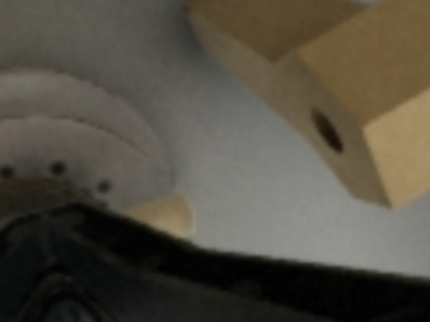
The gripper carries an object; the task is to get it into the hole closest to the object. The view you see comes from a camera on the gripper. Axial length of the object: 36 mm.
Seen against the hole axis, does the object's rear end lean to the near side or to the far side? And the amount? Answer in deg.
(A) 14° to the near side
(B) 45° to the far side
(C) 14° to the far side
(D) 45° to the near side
A
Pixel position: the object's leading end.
(189, 213)
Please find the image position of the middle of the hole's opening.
(325, 129)
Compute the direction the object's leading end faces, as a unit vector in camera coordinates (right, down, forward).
[0.95, -0.24, 0.21]
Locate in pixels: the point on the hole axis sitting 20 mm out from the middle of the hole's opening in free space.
(225, 187)
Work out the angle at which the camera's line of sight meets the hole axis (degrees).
74°
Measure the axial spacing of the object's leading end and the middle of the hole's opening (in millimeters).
27.6 mm
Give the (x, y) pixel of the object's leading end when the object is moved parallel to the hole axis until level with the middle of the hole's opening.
(328, 132)
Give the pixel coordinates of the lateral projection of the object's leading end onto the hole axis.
(187, 209)
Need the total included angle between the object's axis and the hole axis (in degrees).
18°
